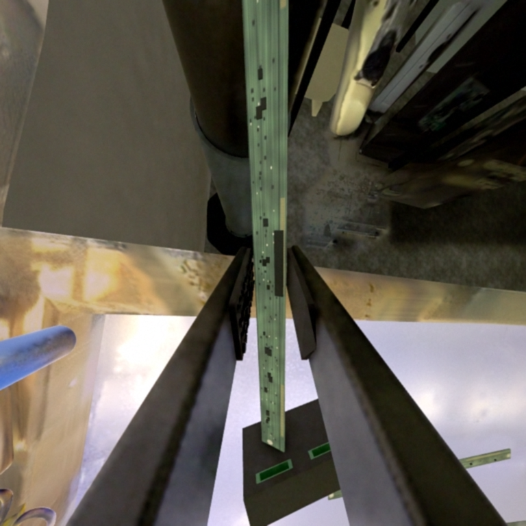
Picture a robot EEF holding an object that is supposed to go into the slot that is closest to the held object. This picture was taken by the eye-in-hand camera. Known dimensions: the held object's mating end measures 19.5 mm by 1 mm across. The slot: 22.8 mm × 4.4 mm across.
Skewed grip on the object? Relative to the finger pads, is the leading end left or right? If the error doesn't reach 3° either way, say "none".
none
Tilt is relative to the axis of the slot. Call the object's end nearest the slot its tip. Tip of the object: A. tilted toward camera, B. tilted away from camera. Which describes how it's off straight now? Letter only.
B
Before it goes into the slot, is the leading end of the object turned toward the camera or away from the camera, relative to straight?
away
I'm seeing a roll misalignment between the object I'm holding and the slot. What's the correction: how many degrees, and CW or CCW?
32° CCW
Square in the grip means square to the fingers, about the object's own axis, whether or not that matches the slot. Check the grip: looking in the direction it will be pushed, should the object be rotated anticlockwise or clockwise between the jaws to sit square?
It should be rotated anticlockwise between the jaws.
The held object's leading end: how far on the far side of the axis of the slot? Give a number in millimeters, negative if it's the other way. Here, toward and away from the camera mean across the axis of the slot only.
12
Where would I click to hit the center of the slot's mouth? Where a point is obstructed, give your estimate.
(274, 470)
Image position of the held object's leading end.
(272, 445)
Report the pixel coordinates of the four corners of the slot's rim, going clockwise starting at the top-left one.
(259, 473), (287, 461), (289, 468), (260, 481)
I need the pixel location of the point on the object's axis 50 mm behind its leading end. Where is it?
(272, 400)
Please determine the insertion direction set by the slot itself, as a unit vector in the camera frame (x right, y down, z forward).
[0.23, 0.97, 0.04]
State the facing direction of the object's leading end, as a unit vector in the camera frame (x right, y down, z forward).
[0.03, 0.97, 0.25]
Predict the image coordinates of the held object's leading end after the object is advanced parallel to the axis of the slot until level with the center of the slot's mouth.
(274, 449)
